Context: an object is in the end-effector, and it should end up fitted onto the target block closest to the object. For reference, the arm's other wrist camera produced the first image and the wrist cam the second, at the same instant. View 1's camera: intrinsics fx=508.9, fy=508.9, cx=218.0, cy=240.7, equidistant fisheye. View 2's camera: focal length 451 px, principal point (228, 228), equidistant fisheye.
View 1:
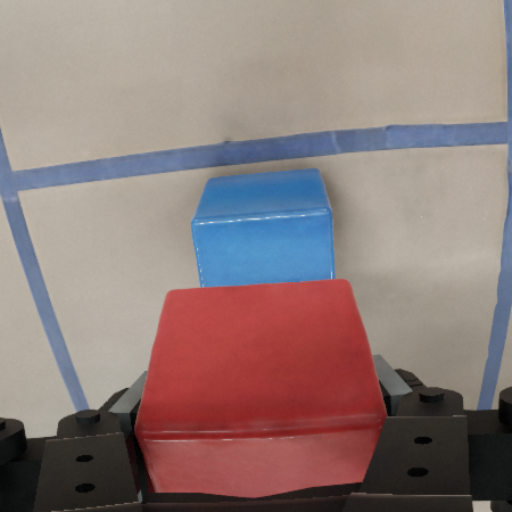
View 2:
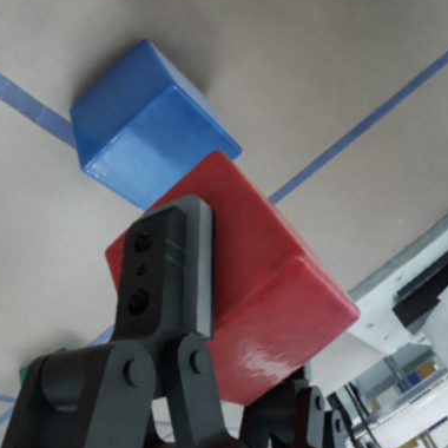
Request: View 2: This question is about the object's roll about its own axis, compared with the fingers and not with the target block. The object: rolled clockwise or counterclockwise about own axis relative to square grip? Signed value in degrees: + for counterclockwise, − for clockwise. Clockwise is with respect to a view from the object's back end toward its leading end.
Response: -1

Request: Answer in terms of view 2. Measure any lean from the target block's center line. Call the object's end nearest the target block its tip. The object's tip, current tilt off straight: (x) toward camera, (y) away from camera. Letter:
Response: y

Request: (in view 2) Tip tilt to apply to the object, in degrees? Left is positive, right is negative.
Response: -4°

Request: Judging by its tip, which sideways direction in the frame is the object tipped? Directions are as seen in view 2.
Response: Left

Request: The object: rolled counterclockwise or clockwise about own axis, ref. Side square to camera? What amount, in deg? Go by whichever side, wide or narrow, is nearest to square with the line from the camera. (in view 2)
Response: counterclockwise, 15°

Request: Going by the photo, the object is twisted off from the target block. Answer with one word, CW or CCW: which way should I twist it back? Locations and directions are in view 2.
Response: CCW
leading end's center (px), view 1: (262, 350)
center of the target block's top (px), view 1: (266, 280)
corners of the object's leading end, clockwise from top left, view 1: (165, 286), (349, 274), (342, 401), (190, 408)
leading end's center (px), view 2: (200, 233)
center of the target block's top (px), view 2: (166, 161)
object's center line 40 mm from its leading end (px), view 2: (253, 322)
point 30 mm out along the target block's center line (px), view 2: (190, 210)
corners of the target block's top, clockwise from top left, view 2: (80, 172), (174, 83), (245, 153), (161, 224)
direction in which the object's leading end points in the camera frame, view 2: [-0.41, -0.61, 0.67]
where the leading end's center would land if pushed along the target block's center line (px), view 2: (166, 162)
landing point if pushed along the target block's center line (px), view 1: (265, 280)

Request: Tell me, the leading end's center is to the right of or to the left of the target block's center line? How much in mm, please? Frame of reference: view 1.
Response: left, 0.2 mm
